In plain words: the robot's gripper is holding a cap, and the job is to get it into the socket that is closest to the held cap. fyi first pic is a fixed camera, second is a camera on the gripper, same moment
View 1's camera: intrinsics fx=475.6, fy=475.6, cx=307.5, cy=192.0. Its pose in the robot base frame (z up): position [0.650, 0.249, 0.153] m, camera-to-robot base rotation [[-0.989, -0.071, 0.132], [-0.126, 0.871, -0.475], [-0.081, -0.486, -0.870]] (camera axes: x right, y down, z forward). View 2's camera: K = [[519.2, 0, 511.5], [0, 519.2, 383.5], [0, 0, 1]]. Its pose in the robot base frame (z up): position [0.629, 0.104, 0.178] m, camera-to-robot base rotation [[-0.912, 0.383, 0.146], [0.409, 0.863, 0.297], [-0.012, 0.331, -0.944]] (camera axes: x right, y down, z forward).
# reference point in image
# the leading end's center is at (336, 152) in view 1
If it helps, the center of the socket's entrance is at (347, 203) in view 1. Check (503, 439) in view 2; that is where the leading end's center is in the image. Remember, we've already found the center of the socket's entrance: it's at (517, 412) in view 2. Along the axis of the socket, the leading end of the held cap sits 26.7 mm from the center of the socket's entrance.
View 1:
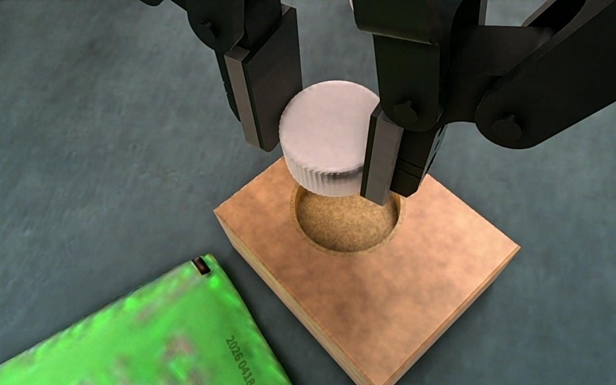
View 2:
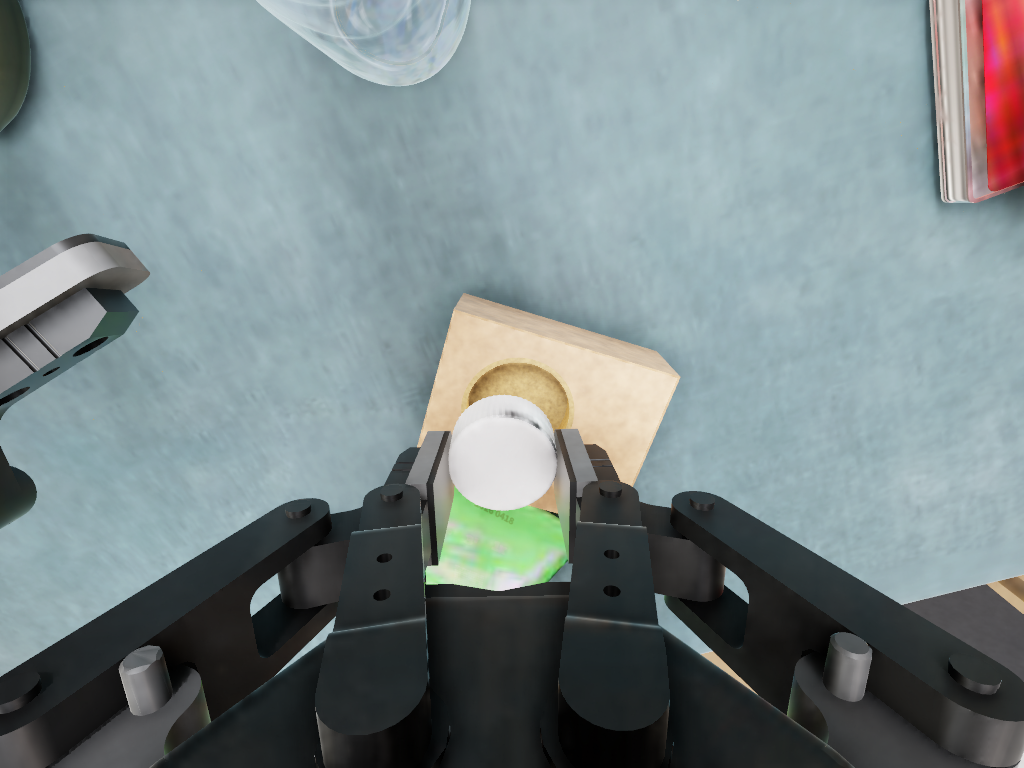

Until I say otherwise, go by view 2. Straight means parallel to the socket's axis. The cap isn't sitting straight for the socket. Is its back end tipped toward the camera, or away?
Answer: Away
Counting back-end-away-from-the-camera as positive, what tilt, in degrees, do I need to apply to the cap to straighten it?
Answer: -3 degrees
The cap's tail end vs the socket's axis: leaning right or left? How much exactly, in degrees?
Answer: right, 1 degree
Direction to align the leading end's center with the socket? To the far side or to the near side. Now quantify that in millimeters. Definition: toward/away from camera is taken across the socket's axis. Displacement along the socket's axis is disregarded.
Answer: far side, 1.6 mm
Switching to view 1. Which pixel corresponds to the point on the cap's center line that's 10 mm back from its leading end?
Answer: (335, 135)
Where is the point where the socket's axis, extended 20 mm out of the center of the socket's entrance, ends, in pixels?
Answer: (346, 173)
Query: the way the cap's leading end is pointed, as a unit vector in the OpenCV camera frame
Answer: [0.09, 0.43, 0.90]
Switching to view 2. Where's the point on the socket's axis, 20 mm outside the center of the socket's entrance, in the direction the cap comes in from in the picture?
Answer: (517, 435)
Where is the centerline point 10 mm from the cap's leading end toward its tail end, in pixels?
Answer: (503, 455)
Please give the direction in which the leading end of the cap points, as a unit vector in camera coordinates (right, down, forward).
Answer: [-0.01, -0.39, 0.92]
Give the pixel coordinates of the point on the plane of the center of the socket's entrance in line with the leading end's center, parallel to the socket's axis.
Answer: (505, 407)
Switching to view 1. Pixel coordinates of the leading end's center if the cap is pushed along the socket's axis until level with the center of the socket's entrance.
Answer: (338, 194)
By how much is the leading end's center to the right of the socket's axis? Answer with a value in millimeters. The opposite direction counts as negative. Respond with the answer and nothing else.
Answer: -2.9
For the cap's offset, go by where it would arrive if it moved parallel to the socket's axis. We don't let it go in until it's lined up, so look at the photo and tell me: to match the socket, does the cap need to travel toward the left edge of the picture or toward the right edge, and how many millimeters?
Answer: Toward the right edge, 2.9 mm
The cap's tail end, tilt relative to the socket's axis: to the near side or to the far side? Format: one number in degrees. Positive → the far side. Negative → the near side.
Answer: -3
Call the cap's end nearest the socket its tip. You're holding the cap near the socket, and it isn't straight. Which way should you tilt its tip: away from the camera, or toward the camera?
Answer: toward
